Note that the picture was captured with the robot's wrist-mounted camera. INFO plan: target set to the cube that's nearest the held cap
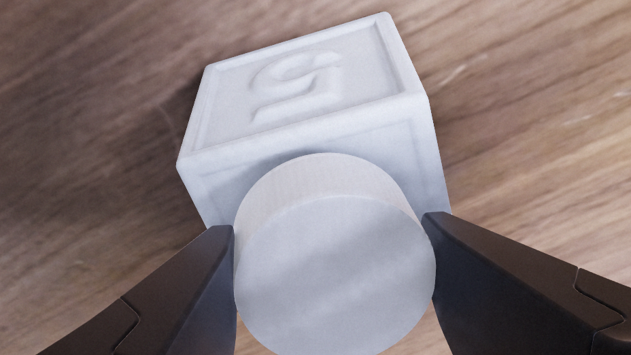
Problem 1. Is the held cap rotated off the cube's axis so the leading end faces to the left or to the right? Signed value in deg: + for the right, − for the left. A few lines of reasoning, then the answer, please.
Leading end at (322, 235)
10 mm back along its center line: (330, 262)
If it were straight, that would be at (325, 269)
The difference has a component of 5.3 px to the right
At about 5.29 px/mm, that's 5.3 / 5.29 = 1.0 mm
Its tail end leans asin(1.0 / 10) = 6° that way, so its leading end points to the left
=> -6
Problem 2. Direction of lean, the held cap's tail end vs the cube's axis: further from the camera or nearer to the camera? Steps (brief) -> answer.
If it were straight, the held cap would be seen about 40° from end-on
It's seen about 31° from end-on
Its tail end leans 40 - 31 = 9° nearer to the camera, so its leading end points further from the camera
=> nearer
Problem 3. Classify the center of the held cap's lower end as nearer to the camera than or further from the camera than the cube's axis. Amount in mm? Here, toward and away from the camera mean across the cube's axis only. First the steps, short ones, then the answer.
Leading end at (322, 235), cube at (330, 229)
Gap along the axis ≈ 8.5 mm
Pushed straight on, it lands at (320, 210)
Its miss has a component of 20.0 px nearer to the camera
Scale that way ≈ 3.59 px/mm
Offset = 20.0 / 3.59 = 5.6 mm
=> nearer, 5.6 mm
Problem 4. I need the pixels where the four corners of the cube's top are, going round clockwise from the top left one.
(171, 164), (428, 92), (467, 285), (257, 332)
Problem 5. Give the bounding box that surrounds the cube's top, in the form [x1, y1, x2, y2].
[171, 92, 467, 332]
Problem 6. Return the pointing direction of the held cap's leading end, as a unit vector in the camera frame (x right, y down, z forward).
[-0.09, -0.40, 0.91]
